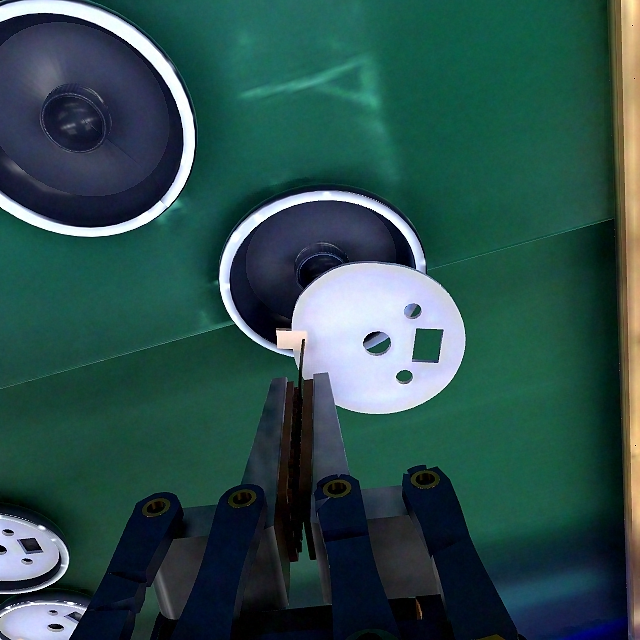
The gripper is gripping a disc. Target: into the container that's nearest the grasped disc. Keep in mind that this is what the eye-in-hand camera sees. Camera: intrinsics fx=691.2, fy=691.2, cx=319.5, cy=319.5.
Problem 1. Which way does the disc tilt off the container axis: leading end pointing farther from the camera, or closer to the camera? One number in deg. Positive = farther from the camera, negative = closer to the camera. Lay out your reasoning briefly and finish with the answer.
If it were straight, the disc would be seen about 41° from end-on
It's seen about 30° from end-on
Its back end leans 41 - 30 = 11° closer to the camera, so its leading end points farther from the camera
Answer: 11
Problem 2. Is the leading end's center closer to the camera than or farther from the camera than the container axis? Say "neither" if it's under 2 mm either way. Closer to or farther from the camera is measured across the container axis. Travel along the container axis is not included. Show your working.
Leading end at [370, 342], container at [323, 282]
Gap along the axis ≈ 15.7 mm
Pushed straight in, it lands at [364, 311]
Its miss has a component of 35.0 px farther from the camera
Scale that way ≈ 2.45 px/mm
Offset = 35.0 / 2.45 = 14.3 mm
Answer: Farther
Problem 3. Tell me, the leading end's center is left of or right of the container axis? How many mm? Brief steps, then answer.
Leading end at [370, 342], container at [323, 282]
Gap along the axis ≈ 15.7 mm
Pushed straight in, it lands at [364, 311]
Its miss has a component of 36.3 px right
Scale that way ≈ 3.07 px/mm
Offset = 36.3 / 3.07 = 11.8 mm
Answer: Right, 11.8 mm
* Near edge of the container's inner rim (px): [309, 201]
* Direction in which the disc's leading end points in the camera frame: [-0.02, -0.47, 0.88]
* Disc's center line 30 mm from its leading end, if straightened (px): [382, 411]
